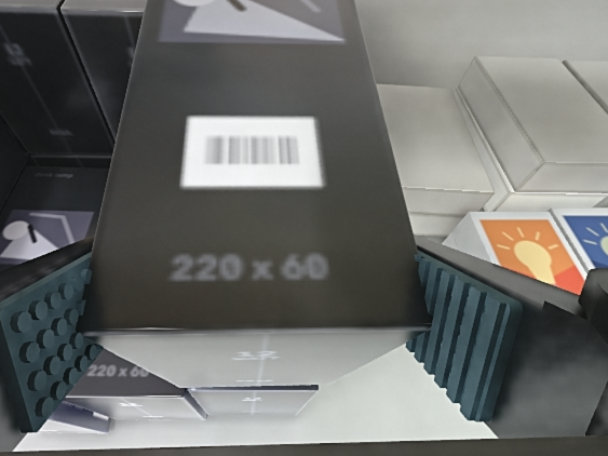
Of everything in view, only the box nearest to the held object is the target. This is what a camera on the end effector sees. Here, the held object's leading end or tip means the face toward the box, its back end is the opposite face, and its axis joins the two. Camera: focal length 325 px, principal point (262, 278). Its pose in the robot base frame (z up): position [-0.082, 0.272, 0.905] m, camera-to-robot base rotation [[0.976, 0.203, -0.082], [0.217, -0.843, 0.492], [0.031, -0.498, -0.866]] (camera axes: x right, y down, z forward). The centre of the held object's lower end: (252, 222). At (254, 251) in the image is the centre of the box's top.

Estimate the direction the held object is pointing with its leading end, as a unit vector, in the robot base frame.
[-0.02, 0.10, -1.00]
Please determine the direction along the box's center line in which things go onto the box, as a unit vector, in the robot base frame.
[0.00, 0.00, -1.00]
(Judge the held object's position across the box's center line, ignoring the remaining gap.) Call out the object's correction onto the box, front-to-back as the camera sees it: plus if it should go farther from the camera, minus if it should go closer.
+3.3 mm
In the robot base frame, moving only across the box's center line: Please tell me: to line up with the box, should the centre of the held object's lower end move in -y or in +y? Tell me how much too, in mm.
+y, 3.4 mm
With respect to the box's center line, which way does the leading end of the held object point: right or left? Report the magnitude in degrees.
0°
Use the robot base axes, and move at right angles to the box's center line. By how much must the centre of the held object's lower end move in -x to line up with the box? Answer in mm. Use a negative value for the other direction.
-0.5
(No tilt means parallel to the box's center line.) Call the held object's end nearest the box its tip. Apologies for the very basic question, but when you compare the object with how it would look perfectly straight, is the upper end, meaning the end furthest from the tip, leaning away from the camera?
No
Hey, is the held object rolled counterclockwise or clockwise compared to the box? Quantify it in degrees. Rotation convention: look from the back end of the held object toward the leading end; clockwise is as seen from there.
counterclockwise, 1°
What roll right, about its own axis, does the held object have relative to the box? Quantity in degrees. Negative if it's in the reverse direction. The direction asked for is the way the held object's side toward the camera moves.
+1
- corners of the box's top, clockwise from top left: (210, 158), (299, 160), (319, 391), (185, 391)
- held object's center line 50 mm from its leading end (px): (252, 161)
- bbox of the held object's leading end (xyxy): [178, 112, 331, 388]
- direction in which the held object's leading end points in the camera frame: [-0.03, 0.41, 0.91]
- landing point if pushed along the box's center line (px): (252, 255)
